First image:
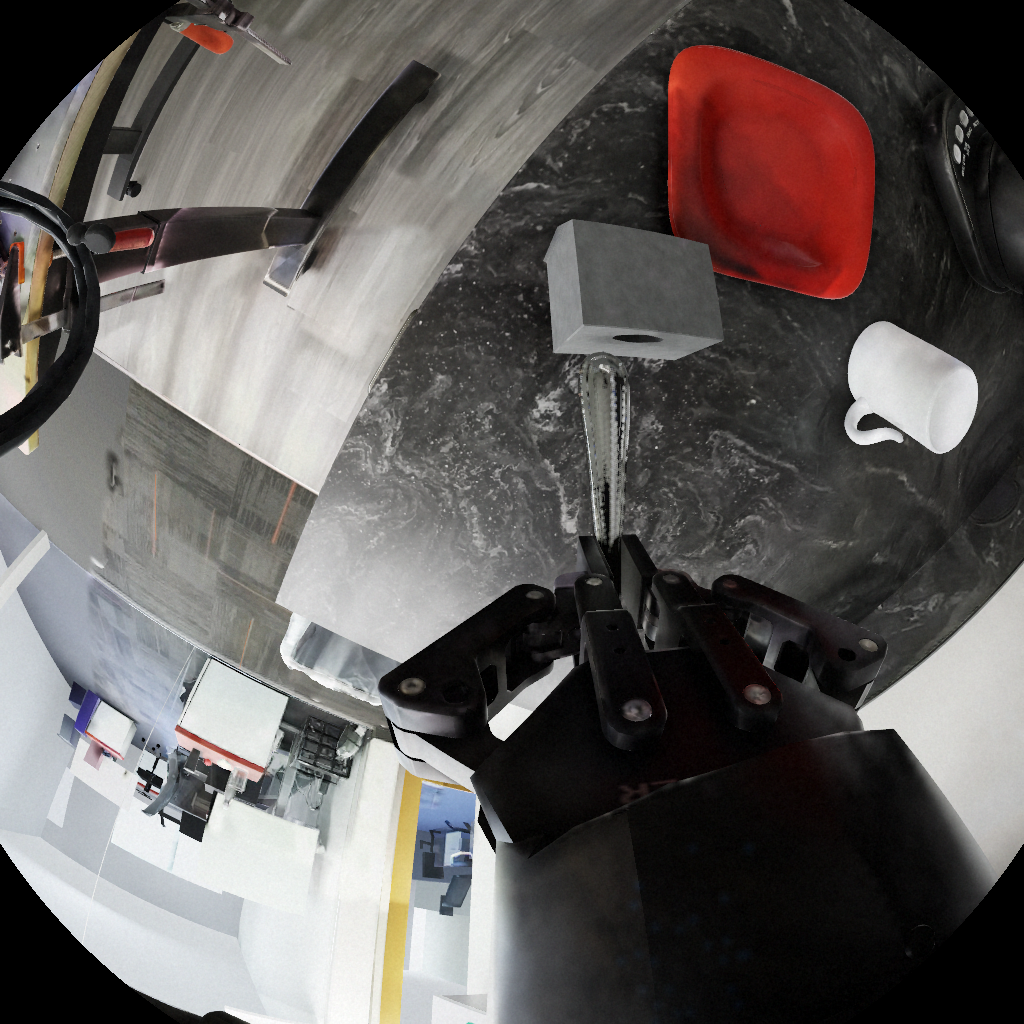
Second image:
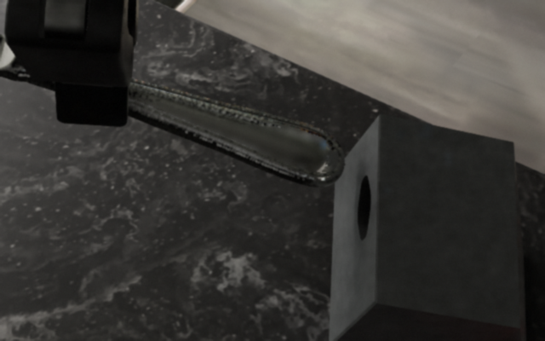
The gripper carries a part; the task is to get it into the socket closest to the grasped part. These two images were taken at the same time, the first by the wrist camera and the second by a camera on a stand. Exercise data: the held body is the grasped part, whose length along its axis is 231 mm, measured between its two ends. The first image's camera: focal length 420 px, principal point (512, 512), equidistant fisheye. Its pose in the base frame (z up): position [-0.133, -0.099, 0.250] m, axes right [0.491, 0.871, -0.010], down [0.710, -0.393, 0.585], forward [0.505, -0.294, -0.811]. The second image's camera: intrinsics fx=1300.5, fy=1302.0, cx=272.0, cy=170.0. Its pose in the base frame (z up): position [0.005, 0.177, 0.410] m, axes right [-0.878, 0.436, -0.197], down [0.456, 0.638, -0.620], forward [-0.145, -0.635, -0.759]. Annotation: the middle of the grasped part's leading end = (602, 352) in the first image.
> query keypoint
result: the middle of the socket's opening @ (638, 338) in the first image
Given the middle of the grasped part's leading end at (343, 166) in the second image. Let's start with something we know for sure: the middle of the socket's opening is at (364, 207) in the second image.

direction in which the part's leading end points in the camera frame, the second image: [0.91, 0.29, 0.31]
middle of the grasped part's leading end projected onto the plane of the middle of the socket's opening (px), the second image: (361, 170)
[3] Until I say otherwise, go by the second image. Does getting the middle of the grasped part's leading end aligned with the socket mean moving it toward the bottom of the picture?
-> yes
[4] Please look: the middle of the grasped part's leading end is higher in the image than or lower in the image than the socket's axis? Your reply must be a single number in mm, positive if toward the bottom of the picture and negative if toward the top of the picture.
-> -12.0
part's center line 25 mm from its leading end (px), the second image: (275, 144)
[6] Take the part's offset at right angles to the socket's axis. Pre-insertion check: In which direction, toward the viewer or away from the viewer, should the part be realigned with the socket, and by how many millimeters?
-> Toward the viewer, 11.0 mm
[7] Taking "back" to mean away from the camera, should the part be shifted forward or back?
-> forward
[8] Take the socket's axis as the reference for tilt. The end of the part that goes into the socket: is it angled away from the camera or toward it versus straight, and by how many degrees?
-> Away from the camera, 4°
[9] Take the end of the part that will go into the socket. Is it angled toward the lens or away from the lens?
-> Away from the lens
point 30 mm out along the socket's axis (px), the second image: (276, 190)
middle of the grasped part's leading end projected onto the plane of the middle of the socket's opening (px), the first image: (600, 338)
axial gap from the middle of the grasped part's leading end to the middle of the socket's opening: 6.4 mm
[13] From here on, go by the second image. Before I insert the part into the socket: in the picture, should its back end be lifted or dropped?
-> Dropped
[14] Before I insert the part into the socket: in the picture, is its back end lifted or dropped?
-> Lifted
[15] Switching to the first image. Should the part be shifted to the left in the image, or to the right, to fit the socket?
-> It should be shifted to the right.
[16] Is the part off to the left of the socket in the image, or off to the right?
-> It's off to the left.
